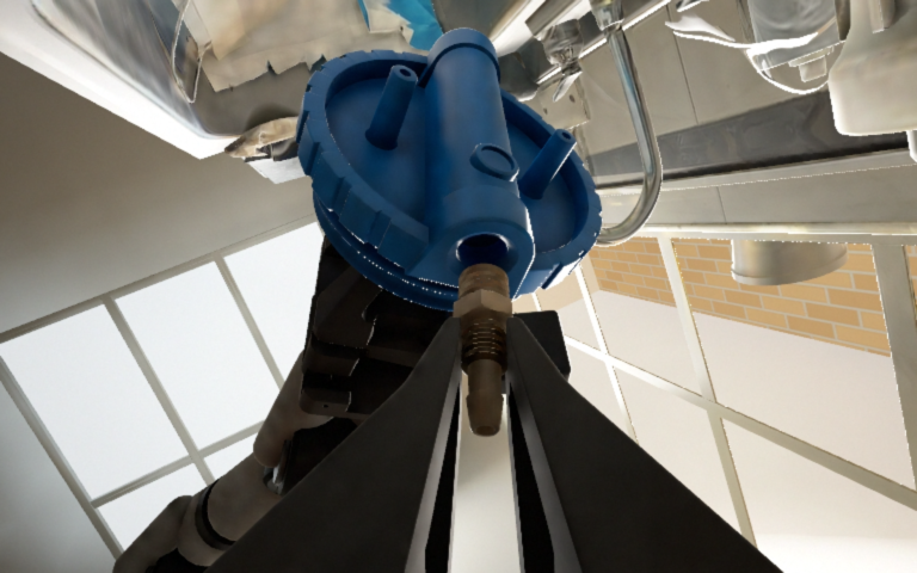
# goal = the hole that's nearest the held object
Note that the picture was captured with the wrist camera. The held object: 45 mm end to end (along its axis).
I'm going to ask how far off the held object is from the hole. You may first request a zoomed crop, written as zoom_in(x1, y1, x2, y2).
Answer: zoom_in(320, 170, 640, 490)
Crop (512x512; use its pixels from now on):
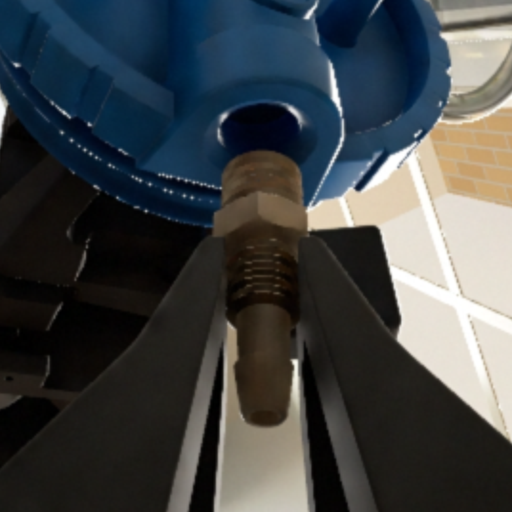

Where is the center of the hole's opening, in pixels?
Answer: (260, 141)

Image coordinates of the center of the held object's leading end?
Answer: (261, 177)

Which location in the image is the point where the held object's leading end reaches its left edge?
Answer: (222, 179)

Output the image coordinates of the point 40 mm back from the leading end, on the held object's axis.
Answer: (264, 386)

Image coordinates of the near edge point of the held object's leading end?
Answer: (258, 147)

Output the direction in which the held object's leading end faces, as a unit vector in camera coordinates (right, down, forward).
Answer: [0.03, -0.70, 0.71]

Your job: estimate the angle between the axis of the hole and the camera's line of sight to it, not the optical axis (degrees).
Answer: 47°

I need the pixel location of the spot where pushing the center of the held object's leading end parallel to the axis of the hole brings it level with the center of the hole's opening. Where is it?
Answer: (260, 162)

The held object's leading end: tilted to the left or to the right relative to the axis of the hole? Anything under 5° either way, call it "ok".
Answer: ok

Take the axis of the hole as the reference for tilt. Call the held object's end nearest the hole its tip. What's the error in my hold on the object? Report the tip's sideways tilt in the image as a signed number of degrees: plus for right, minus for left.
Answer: 4°

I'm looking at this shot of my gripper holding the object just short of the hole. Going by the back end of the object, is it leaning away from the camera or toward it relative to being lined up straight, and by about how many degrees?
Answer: Toward the camera, 6°

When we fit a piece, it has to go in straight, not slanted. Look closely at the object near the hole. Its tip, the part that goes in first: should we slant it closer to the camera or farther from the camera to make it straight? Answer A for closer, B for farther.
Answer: A

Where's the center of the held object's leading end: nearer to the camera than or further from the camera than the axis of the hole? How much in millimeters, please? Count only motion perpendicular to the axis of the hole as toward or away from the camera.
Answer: further, 5.3 mm

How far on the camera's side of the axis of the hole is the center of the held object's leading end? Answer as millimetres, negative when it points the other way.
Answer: -5.3
